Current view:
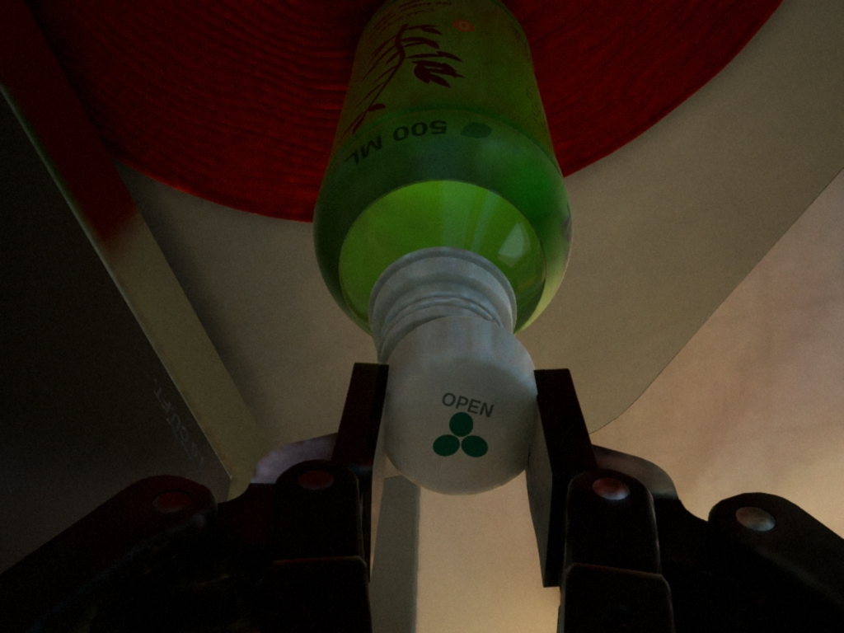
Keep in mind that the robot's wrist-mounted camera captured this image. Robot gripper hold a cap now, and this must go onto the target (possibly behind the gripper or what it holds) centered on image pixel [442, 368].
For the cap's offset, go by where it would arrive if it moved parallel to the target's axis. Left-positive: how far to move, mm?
3.4 mm

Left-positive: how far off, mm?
-3.4 mm

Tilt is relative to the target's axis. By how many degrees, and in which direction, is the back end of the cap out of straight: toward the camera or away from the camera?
10°, toward the camera

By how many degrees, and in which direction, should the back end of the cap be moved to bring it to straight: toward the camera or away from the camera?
10°, away from the camera

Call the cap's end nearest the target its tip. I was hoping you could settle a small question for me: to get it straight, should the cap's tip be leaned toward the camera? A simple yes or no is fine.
Yes
